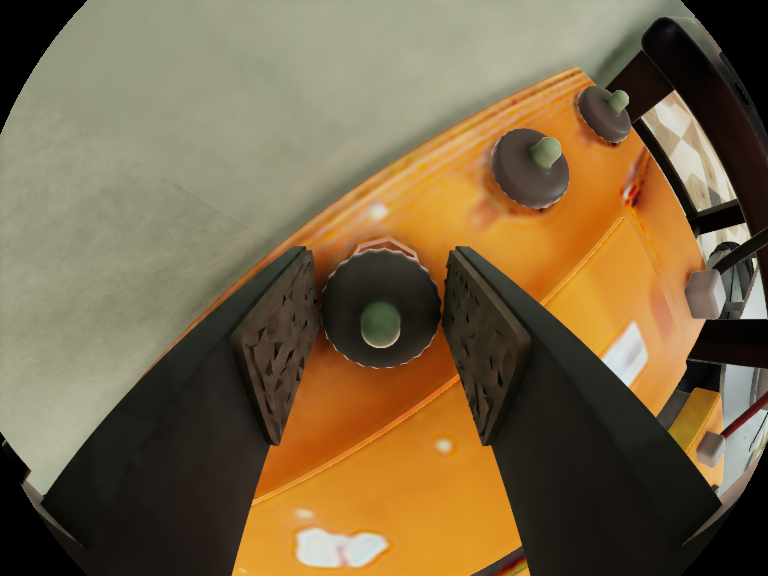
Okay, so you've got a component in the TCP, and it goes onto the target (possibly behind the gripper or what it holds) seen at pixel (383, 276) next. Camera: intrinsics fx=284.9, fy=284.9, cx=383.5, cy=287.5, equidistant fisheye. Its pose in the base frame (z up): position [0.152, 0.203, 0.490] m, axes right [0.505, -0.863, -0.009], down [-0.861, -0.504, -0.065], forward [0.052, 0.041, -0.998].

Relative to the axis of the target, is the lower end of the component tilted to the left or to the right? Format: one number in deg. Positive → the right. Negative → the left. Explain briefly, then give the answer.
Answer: Lower end at [380, 305]
20 mm back along its center line: [380, 327]
If it were straight, that would be at [378, 305]
The difference has a component of 1.6 px to the right
At about 4.16 px/mm, that's 1.6 / 4.16 = 0.4 mm
Its top leans asin(0.4 / 20) = 1° that way, so its lower end points to the left
Answer: -1
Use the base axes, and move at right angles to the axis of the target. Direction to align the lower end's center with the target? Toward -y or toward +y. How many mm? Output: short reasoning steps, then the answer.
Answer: Move to the right ≈ 0.7 mm, along [0.51, -0.86, 0.00]
Move toward the bottom of the picture ≈ -9.8 mm, along [-0.86, -0.51, 0.00]
y: 0.7 × -0.86 + -9.8 × -0.51 = 4.4 mm
Answer: +y, 4.4 mm
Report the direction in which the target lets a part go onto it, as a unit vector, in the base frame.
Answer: [0.00, 0.00, -1.00]
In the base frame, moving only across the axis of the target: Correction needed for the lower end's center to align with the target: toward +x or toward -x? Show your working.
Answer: Move to the right ≈ 0.7 mm, along [0.51, -0.86, 0.00]
Move toward the bottom of the picture ≈ -9.8 mm, along [-0.86, -0.51, 0.00]
x: 0.7 × 0.51 + -9.8 × -0.86 = 8.8 mm
Answer: +x
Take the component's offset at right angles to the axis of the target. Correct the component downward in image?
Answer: No
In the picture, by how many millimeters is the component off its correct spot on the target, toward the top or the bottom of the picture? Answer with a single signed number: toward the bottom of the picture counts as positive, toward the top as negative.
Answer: +9.8 mm
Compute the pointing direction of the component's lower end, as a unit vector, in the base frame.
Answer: [0.22, 0.15, -0.96]
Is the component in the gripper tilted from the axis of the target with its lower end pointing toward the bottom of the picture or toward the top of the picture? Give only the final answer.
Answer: Up
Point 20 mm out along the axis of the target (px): [382, 268]
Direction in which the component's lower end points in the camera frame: [-0.01, -0.20, 0.98]
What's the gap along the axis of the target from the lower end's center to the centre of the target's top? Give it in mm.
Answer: Hard to tell from nearly end-on: about 0 to 9 mm. A side view would settle it.
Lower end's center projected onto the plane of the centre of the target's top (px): [381, 305]
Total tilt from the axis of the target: 16 degrees
